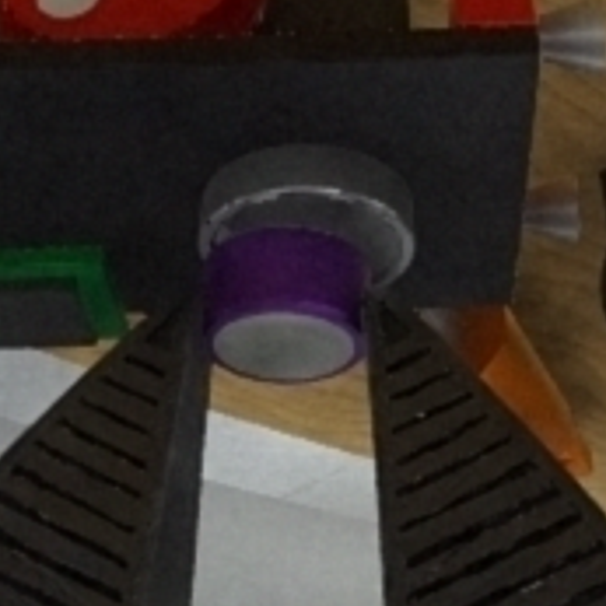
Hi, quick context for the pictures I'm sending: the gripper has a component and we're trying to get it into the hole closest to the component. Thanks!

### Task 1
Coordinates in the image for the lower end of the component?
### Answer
(286, 268)
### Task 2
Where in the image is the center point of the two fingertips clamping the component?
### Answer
(283, 310)
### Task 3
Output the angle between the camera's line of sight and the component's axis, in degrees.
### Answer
58°
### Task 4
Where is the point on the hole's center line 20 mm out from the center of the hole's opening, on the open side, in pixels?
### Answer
(304, 419)
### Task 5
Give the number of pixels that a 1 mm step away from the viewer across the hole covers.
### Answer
5.0
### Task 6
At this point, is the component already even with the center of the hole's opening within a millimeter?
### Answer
yes
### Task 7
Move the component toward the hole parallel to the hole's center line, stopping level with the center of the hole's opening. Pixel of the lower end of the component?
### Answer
(286, 266)
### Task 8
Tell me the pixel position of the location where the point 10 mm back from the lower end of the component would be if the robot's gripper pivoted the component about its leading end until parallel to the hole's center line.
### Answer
(284, 348)
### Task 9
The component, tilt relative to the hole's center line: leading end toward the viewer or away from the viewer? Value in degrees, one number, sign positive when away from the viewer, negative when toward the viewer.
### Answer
0
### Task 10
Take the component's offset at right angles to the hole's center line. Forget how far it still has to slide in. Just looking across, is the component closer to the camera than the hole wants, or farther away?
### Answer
farther away
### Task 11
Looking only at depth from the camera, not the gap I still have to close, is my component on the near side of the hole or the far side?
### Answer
It's on the far side.
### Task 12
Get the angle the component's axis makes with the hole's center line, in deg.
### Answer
1°
